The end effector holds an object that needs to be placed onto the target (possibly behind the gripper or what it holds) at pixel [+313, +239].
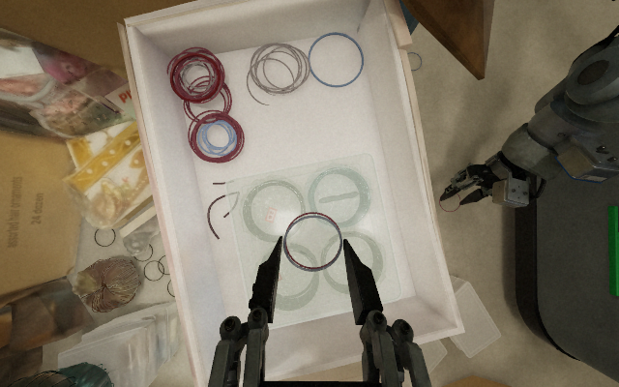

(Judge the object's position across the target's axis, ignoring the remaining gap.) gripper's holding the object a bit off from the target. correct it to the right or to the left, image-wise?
to the right

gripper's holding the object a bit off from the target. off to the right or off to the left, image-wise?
to the left

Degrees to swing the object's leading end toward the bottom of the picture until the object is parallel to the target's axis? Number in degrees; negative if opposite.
+11

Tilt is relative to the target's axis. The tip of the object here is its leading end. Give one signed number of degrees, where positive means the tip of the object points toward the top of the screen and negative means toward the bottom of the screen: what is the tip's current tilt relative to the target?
11

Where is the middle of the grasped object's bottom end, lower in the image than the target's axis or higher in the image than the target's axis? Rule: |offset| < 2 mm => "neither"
neither

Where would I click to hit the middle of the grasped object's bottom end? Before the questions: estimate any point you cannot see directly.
(313, 243)

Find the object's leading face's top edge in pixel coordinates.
(313, 215)

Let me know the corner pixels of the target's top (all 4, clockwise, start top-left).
(222, 179), (373, 149), (405, 299), (252, 334)

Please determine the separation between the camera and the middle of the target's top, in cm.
18.8 cm

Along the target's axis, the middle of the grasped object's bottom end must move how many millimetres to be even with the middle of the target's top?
Unclear from nearly end-on: about 8 to 28 mm. A look from the side would settle it.

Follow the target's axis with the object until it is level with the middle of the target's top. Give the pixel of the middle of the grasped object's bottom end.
(312, 239)

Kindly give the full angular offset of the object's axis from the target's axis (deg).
11 deg
